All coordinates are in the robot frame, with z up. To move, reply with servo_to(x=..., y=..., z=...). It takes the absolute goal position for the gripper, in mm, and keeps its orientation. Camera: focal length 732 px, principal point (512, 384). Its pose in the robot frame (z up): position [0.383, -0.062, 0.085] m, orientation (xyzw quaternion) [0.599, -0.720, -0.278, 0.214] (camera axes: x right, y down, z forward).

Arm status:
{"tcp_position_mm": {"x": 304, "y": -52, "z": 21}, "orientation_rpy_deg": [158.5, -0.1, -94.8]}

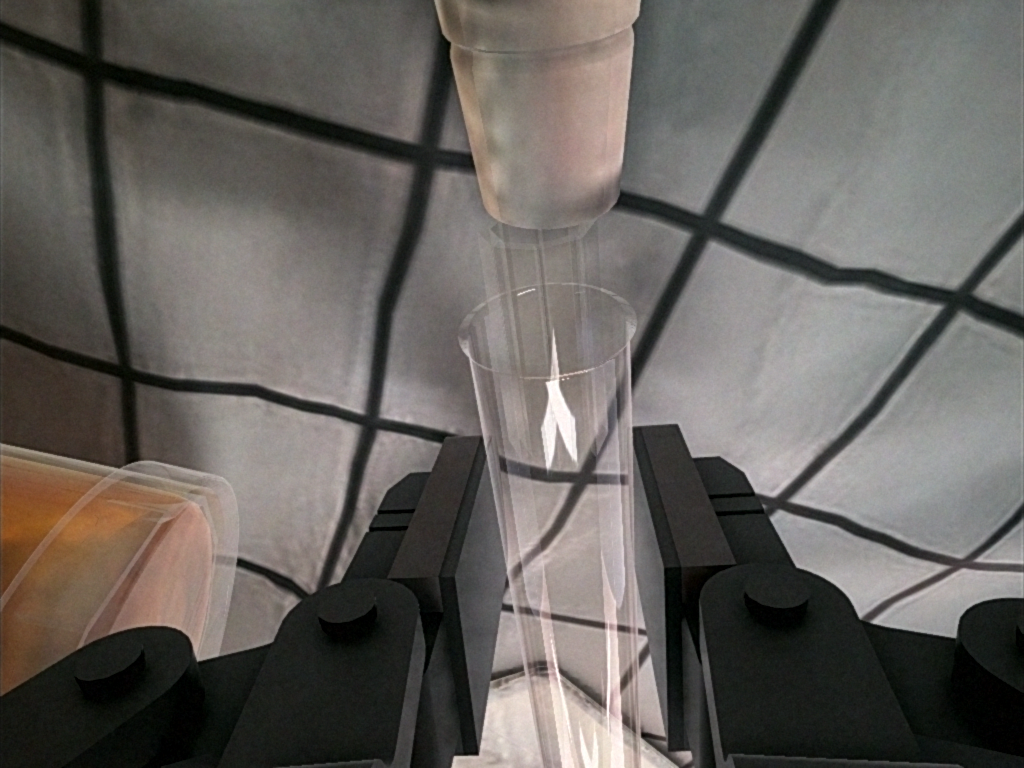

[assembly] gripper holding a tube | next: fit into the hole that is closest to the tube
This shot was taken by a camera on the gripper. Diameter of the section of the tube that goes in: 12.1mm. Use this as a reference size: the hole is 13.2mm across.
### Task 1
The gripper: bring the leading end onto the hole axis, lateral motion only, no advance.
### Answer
servo_to(x=304, y=-54, z=18)

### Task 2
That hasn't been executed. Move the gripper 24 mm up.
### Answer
servo_to(x=304, y=-52, z=45)
